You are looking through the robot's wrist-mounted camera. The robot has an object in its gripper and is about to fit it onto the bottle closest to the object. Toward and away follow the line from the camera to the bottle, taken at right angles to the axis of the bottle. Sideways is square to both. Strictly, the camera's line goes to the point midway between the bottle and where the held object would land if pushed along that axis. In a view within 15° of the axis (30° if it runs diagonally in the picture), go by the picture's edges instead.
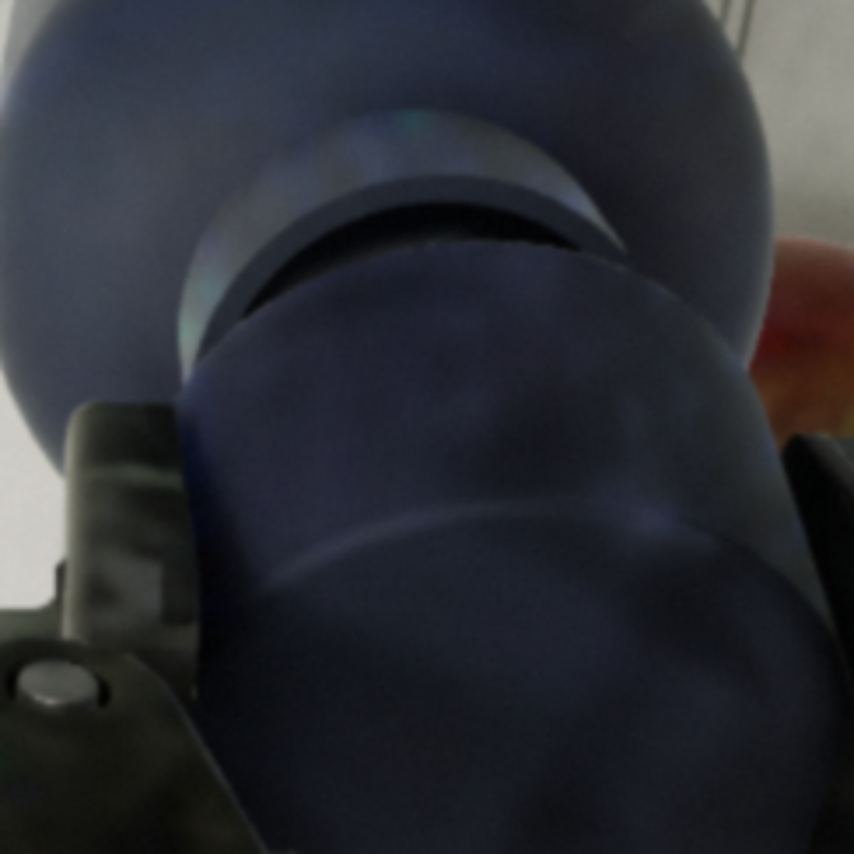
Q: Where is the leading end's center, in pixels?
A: (453, 492)
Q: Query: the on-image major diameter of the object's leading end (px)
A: 627 px
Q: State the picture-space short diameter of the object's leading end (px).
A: 476 px
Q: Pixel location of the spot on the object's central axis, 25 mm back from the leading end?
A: (494, 749)
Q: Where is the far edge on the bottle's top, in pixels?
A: (508, 624)
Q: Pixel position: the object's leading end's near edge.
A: (353, 253)
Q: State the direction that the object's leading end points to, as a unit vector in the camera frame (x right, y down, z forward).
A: [0.04, -0.63, 0.78]
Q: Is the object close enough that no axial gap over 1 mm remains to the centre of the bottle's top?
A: No
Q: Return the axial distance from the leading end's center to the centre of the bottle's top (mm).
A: 15 mm
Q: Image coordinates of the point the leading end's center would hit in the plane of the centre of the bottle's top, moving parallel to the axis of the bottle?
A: (426, 417)
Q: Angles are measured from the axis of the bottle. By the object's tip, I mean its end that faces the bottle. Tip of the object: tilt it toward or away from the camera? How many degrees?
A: Away, 16°
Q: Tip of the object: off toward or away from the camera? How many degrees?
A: Toward, 16°
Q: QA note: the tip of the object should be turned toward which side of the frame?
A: Left
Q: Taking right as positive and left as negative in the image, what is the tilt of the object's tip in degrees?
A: 7°
